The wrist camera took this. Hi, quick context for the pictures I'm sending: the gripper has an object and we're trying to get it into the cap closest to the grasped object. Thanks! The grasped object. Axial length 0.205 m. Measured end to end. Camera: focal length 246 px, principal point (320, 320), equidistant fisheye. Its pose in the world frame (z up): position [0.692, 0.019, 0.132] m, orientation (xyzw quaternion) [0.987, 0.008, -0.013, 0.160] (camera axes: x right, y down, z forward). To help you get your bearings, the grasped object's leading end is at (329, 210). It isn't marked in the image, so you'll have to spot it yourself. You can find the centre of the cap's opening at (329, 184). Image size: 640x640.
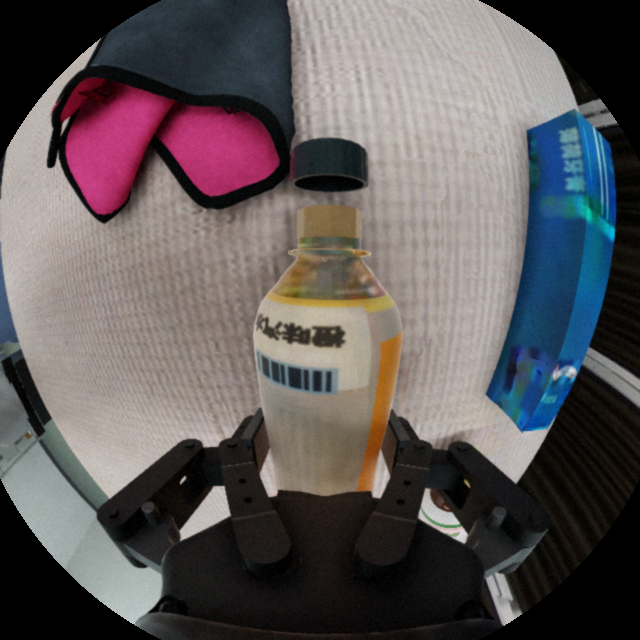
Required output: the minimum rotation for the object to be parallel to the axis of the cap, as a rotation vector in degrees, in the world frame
[2, 0, 0]
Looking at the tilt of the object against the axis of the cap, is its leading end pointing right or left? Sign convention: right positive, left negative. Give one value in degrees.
0
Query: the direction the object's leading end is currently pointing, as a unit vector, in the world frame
[0.00, 1.00, -0.05]
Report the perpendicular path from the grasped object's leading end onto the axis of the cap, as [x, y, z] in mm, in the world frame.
[-0.4, 0.0, -0.1]
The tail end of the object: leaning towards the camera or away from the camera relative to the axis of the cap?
Towards
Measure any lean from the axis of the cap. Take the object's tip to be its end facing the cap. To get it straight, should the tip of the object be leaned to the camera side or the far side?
Lean it 2° to the camera side.
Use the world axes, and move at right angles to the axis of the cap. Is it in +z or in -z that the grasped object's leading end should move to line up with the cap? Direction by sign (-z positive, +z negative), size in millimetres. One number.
0
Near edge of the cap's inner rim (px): (329, 175)
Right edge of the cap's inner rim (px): (363, 185)
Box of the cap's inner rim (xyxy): [294, 175, 363, 191]
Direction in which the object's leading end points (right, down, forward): [0.01, -0.96, -0.26]
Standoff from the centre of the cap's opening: 11 mm
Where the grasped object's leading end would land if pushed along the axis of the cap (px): (330, 184)
